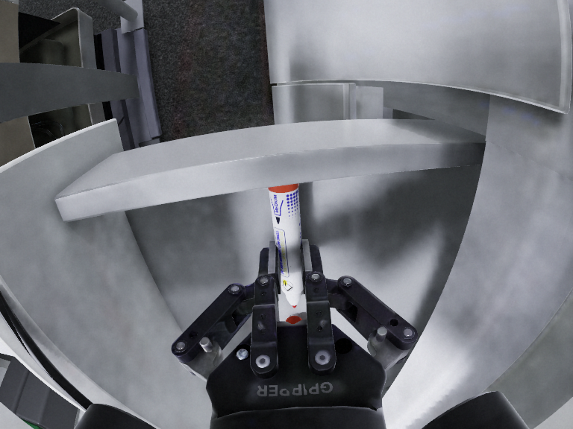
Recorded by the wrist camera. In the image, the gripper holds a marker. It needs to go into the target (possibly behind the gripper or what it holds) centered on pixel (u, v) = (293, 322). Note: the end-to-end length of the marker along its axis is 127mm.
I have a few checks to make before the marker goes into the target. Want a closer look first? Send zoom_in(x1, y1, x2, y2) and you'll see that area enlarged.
zoom_in(230, 250, 330, 350)
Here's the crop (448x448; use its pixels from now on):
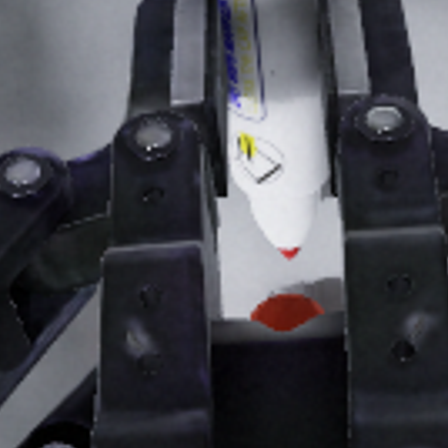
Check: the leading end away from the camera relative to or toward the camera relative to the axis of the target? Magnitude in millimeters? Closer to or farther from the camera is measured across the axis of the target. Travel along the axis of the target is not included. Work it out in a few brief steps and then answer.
Leading end at [290, 258], target at [287, 322]
Gap along the axis ≈ 25.7 mm
Pushed straight in, it lands at [296, 331]
Its miss has a component of 8.8 px toward the camera
Scale that way ≈ 3.57 px/mm
Offset = 8.8 / 3.57 = 2.5 mm
=> 2.5 mm toward
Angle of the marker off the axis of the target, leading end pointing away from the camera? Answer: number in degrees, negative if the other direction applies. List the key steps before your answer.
Leading end at [290, 258]
50 mm back along its center line: [273, 79]
If it were straight, that would be at [275, 76]
The difference has a component of 3.0 px toward the camera
At about 3.75 px/mm, that's 3.0 / 3.75 = 0.8 mm
Its back end leans asin(0.8 / 50) = 1° that way, so its leading end points away from the camera
=> +1
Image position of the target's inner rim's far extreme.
[285, 297]
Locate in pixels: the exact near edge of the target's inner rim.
[289, 349]
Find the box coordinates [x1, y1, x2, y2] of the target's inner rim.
[254, 297, 320, 349]
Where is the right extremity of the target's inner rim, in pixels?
[321, 319]
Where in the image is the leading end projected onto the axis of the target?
[281, 249]
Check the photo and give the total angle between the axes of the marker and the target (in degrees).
1
